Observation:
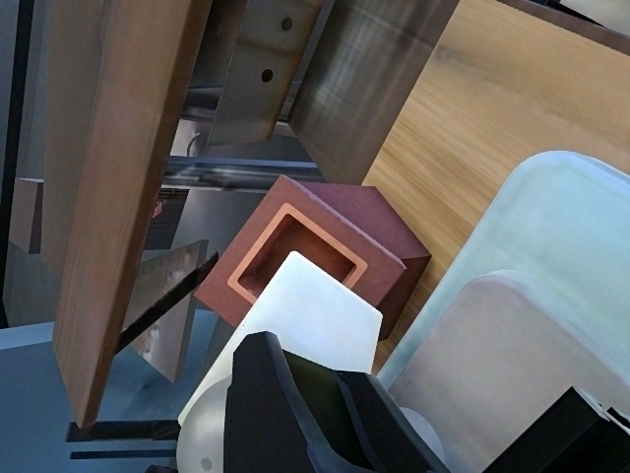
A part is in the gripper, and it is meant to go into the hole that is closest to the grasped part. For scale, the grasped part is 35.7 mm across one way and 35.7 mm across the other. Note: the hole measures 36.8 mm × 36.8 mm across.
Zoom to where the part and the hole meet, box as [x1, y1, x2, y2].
[130, 100, 480, 450]
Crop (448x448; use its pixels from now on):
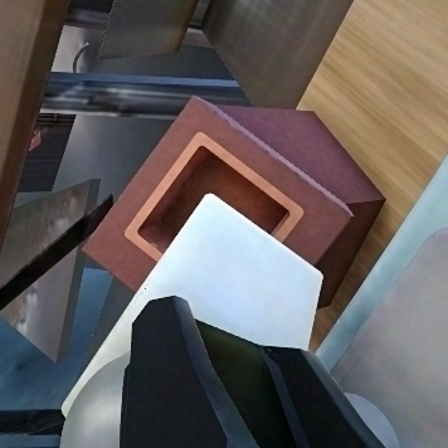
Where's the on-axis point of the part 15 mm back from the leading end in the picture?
(217, 306)
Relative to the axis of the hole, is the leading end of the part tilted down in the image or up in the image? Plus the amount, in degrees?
7° up
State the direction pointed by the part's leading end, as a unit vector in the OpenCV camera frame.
[0.14, -0.16, 0.98]
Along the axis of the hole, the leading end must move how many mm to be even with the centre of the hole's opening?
Unclear when looking along the axis: roughly 28 to 47 mm. A look from the side would settle it.
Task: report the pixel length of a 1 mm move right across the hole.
3.1
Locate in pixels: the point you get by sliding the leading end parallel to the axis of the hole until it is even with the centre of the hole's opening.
(243, 257)
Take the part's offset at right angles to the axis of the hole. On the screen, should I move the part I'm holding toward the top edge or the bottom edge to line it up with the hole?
top
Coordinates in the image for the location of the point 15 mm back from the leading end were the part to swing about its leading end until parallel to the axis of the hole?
(219, 299)
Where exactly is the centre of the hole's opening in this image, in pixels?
(212, 223)
